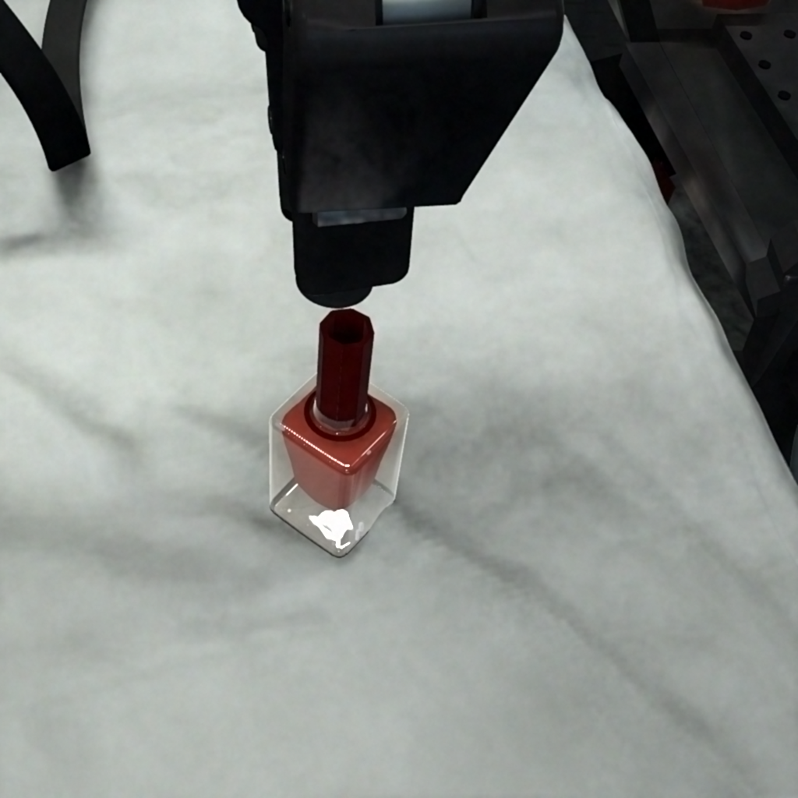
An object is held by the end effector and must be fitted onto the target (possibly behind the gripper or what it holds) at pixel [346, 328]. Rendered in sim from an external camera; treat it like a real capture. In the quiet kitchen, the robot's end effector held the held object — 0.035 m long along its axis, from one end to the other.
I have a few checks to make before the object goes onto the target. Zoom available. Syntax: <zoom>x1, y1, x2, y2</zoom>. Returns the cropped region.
<zoom>270, 250, 410, 390</zoom>
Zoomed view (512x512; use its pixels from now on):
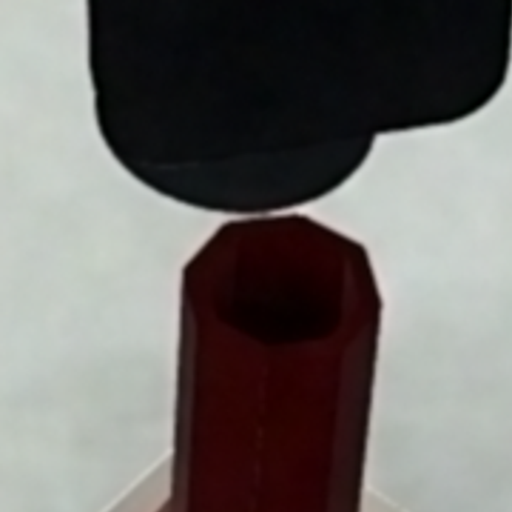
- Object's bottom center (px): [236, 111]
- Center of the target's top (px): [282, 286]
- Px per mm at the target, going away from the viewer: 12.1
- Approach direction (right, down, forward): [-0.09, 0.61, 0.79]
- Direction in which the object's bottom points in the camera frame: [-0.11, 0.60, 0.79]
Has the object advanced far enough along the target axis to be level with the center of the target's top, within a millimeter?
No
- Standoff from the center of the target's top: 16.1 mm
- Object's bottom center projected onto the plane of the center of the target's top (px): [225, 291]
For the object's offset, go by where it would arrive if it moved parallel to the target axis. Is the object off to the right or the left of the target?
It's off to the left.
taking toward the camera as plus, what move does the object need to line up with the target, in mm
-0.7 mm
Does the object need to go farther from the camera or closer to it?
Farther from the camera, by 0.7 mm.
